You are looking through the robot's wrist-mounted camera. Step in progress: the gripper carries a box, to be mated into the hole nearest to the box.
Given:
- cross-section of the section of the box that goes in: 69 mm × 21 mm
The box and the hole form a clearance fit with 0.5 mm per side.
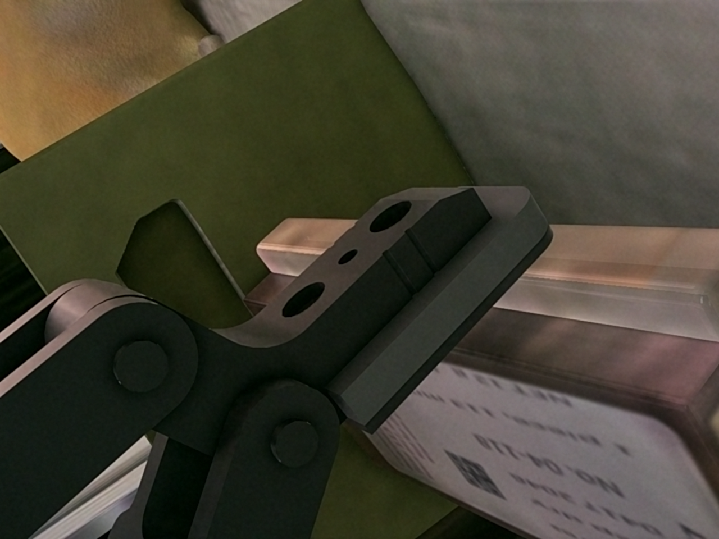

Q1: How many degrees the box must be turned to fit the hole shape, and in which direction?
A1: 8° clockwise
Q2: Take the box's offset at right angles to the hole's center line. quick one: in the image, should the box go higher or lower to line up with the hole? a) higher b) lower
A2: a
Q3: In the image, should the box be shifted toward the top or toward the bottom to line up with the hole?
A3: Toward the top
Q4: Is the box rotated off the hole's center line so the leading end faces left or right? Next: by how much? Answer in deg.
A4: 16° left
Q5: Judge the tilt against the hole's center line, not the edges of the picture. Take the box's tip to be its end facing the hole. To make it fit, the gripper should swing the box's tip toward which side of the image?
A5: Right
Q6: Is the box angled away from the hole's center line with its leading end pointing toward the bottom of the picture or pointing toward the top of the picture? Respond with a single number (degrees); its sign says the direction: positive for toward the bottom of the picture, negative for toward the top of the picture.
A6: -1
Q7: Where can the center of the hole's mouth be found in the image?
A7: (220, 345)
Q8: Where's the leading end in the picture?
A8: (341, 355)
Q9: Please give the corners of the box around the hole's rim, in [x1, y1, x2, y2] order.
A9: [117, 198, 328, 464]
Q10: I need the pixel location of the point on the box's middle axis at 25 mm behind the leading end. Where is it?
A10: (401, 373)
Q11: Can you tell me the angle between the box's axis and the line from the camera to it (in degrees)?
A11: 31
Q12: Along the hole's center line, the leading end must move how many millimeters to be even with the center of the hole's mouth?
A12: Unclear when looking along the axis: about 4 to 24 mm. A side view would settle it.
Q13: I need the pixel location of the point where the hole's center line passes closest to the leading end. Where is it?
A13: (224, 350)
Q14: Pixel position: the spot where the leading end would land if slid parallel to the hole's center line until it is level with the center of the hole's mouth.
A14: (332, 350)
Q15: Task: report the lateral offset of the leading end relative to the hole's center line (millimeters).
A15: 27
